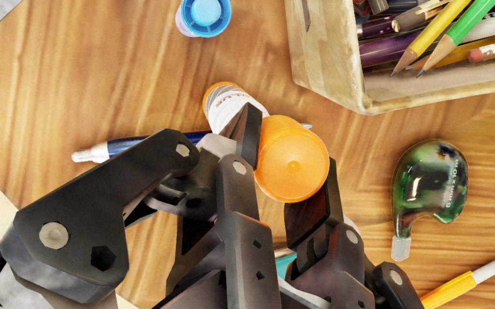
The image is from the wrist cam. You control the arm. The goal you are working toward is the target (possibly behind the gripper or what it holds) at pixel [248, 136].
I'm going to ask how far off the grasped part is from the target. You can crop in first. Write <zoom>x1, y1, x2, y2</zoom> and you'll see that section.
<zoom>200, 60, 340, 200</zoom>
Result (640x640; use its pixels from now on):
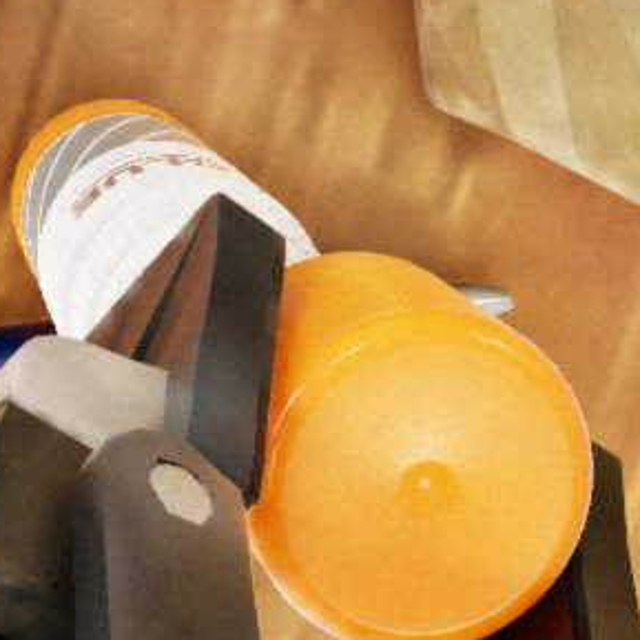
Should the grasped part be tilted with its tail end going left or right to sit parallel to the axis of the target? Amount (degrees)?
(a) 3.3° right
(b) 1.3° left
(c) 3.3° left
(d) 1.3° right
c
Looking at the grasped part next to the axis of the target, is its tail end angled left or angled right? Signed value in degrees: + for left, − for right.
-3.3
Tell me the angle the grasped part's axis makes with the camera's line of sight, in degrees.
21.6°
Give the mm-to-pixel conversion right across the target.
11.0
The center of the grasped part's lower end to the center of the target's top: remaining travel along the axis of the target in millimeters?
Can't tell exactly from nearly end-on: roughly 0 to 17 mm. A side view would settle it.
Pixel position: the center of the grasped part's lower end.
(346, 408)
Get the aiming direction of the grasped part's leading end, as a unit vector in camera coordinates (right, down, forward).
[-0.21, -0.27, 0.94]
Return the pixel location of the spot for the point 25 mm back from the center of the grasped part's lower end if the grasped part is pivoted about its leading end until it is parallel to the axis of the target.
(415, 485)
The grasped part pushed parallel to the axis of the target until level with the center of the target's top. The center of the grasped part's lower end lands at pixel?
(319, 378)
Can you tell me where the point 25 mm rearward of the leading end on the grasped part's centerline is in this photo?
(433, 494)
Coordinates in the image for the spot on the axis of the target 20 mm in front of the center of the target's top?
(259, 399)
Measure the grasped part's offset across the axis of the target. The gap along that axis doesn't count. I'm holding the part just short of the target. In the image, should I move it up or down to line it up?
up
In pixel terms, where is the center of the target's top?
(221, 348)
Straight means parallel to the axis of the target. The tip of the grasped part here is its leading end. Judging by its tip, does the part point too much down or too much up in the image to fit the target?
up
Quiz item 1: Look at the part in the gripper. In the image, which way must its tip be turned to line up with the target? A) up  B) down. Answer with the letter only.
B
